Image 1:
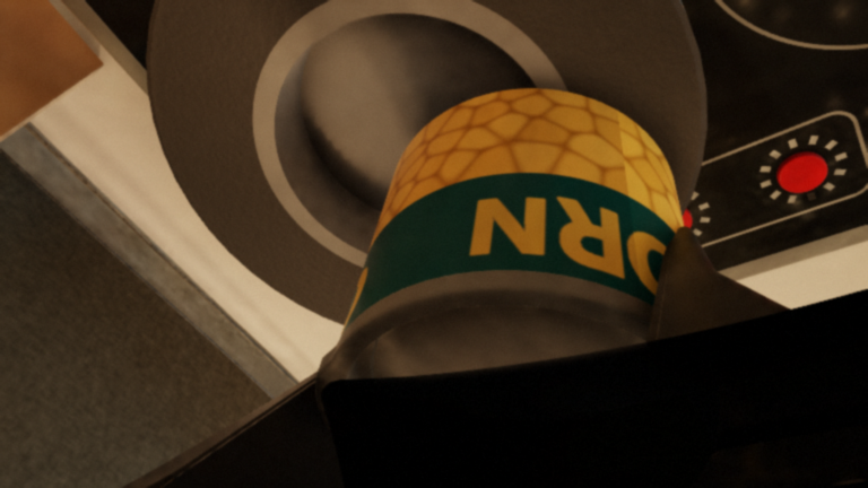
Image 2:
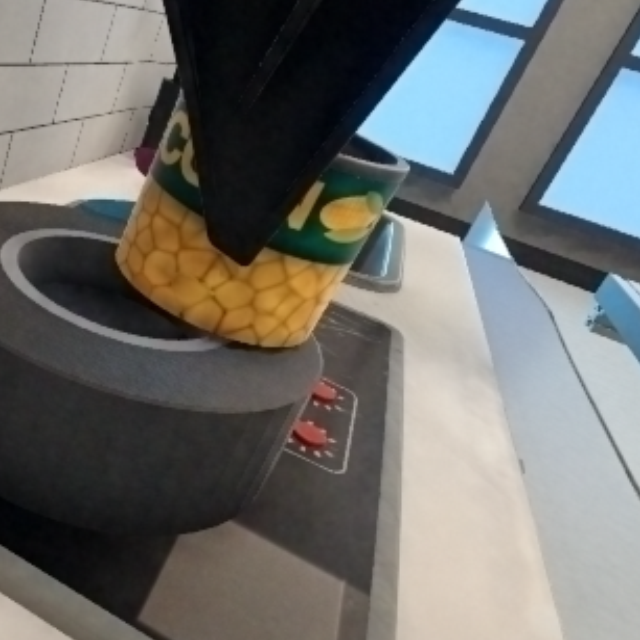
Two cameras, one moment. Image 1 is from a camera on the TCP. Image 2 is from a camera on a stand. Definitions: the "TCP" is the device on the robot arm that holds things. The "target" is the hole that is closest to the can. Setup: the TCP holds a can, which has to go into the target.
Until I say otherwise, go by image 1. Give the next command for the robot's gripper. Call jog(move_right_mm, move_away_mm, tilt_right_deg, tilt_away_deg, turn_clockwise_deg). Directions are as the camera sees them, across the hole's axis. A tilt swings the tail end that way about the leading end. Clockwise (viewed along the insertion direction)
jog(-29.1, -6.6, -2, -3, 0)
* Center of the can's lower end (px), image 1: (528,215)
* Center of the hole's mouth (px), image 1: (411,157)
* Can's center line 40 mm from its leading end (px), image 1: (521,349)
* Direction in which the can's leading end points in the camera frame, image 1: [0.14, -0.65, 0.74]
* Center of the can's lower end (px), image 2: (211,287)
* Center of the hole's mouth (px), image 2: (120,282)
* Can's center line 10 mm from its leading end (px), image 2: (224,260)
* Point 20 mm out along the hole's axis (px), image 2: (141,223)
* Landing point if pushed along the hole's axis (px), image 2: (207,297)
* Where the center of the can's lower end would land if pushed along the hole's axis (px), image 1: (528,206)
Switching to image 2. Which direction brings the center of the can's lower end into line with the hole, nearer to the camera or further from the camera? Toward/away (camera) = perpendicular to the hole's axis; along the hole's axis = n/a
Nearer
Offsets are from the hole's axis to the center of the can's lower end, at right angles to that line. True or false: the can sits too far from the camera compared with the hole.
True
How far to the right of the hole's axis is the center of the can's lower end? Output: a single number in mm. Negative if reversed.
26.9
